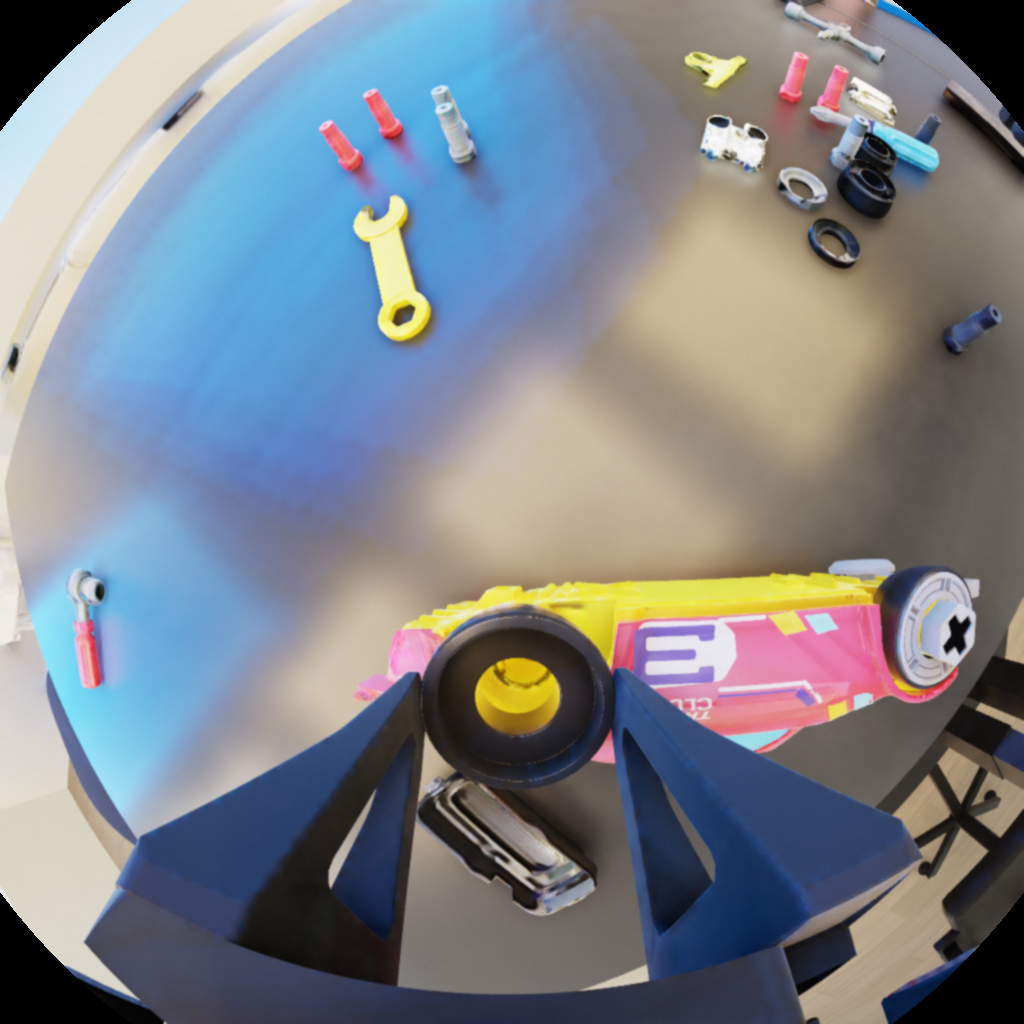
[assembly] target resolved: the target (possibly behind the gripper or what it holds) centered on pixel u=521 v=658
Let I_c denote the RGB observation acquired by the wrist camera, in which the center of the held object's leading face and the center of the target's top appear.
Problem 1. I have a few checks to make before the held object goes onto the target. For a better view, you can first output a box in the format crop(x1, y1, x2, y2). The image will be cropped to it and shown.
crop(390, 530, 670, 810)
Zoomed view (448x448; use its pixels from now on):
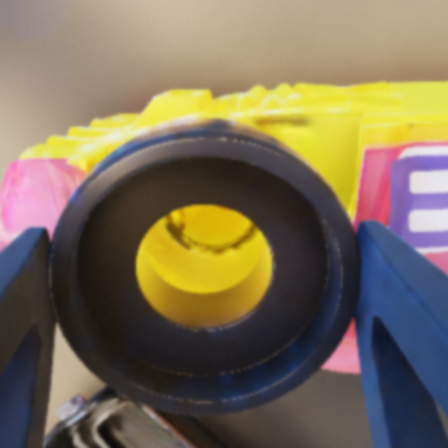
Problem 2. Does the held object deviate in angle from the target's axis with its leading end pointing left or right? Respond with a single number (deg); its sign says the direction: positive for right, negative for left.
-11
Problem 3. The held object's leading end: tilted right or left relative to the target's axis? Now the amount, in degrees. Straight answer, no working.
left, 11°
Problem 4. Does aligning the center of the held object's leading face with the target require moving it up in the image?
yes
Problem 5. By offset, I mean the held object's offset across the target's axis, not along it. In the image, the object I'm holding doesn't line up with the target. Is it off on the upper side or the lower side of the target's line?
lower
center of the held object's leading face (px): [203, 238]
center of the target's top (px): [210, 206]
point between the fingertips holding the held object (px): [203, 258]
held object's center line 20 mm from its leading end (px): [204, 280]
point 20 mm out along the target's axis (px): [187, 237]
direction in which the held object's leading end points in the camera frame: [0.01, 0.05, 1.00]
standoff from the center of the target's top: 4.8 mm
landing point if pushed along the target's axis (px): [208, 230]
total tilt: 11°
